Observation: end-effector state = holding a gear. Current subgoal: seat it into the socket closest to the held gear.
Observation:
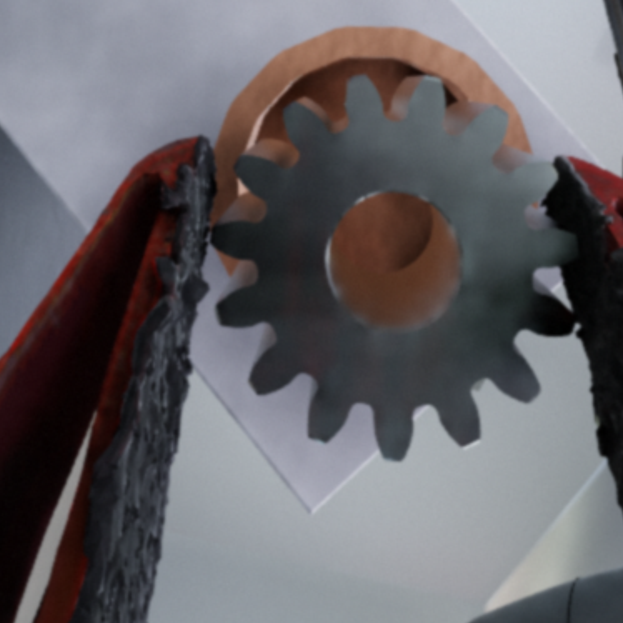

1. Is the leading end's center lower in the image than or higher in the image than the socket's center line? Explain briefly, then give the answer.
Leading end at (381, 219), socket at (372, 191)
Gap along the axis ≈ 10.1 mm
Pushed straight in, it lands at (377, 206)
Its miss has a component of 14.6 px down in the image
Scale that way ≈ 6.35 px/mm
Offset = 14.6 / 6.35 = 2.3 mm
Answer: Lower
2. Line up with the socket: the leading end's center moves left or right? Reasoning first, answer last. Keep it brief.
Leading end at (381, 219), socket at (372, 191)
Gap along the axis ≈ 10.1 mm
Pushed straight in, it lands at (377, 206)
Its miss has a component of 4.6 px right
Scale that way ≈ 6.19 px/mm
Offset = 4.6 / 6.19 = 0.7 mm
Answer: Left
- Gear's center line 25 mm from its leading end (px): (394, 260)
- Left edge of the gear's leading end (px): (238, 218)
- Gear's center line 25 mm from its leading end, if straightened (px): (396, 266)
